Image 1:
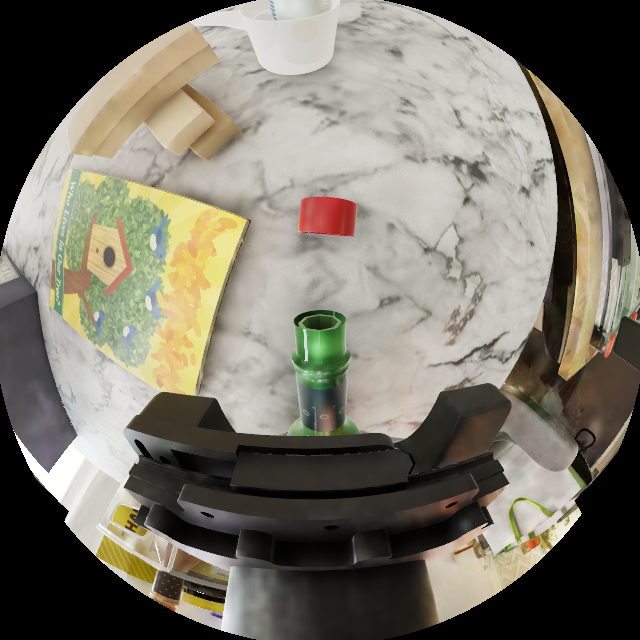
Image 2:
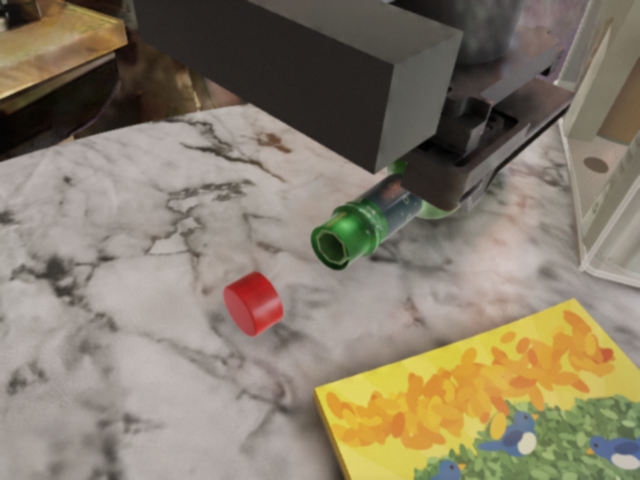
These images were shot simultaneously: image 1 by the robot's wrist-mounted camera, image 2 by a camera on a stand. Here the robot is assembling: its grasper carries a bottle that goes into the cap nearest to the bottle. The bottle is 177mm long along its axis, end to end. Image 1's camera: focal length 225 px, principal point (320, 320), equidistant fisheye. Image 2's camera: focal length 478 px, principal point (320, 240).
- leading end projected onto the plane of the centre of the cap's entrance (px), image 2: (265, 286)
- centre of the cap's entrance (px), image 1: (326, 233)
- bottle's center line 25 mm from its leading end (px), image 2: (362, 224)
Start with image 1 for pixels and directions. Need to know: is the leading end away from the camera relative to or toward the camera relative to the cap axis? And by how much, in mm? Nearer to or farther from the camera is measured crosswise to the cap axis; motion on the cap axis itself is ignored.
5.9 mm toward
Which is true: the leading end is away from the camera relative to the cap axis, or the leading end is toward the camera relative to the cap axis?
toward
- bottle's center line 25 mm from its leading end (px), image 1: (321, 367)
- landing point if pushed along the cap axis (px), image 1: (326, 233)
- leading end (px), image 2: (329, 248)
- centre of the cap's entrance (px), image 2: (265, 295)
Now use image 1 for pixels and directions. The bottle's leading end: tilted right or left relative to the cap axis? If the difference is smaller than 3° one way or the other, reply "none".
left
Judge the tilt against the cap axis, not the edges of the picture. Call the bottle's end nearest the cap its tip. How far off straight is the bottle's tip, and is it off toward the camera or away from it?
2.4°, toward the camera
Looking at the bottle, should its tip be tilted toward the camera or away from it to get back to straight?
away
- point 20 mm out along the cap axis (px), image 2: (302, 273)
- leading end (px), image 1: (319, 319)
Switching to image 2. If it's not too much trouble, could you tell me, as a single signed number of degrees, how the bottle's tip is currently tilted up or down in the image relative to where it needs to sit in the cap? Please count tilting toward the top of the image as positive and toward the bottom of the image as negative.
-4.3°
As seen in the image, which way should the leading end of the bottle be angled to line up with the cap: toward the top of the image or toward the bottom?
top
